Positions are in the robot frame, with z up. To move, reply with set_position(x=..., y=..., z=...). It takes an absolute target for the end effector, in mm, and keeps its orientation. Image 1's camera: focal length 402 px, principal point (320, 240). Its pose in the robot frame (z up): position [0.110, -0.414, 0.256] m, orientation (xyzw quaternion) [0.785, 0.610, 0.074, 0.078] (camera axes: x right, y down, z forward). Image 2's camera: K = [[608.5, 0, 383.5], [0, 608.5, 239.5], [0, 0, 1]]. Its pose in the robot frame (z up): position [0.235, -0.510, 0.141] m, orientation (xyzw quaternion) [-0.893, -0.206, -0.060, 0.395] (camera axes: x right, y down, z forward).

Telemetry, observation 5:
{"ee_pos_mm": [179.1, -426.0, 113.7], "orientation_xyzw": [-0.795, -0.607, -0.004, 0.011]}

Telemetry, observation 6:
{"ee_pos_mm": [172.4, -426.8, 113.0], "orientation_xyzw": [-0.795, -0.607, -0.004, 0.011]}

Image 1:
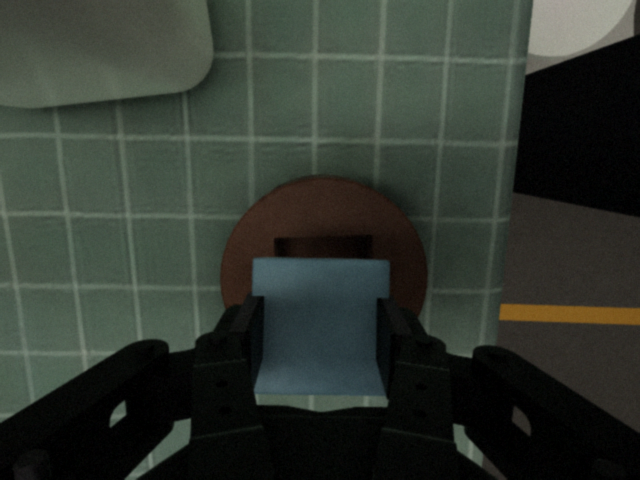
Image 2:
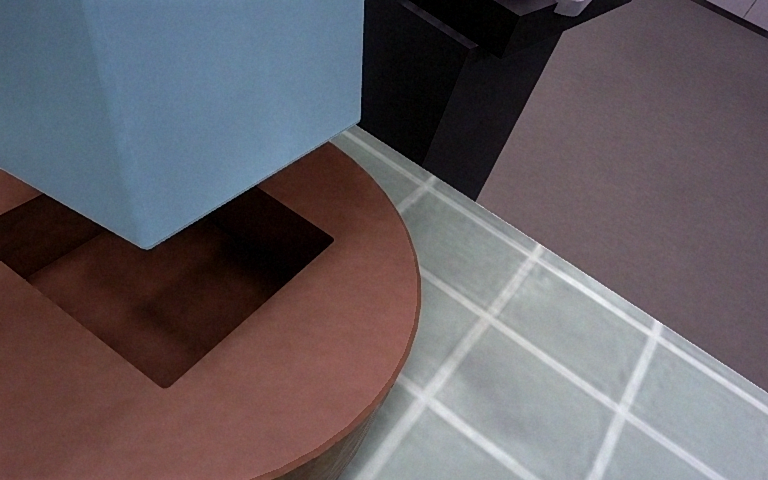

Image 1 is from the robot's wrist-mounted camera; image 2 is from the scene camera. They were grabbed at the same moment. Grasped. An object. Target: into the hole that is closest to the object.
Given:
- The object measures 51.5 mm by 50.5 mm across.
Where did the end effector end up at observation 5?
[179.1, -426.0, 113.7]
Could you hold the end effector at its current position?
set_position(x=172.4, y=-426.8, z=113.0)
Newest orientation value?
[-0.795, -0.607, -0.004, 0.011]
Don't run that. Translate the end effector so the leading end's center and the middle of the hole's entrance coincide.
set_position(x=170.7, y=-422.5, z=80.3)
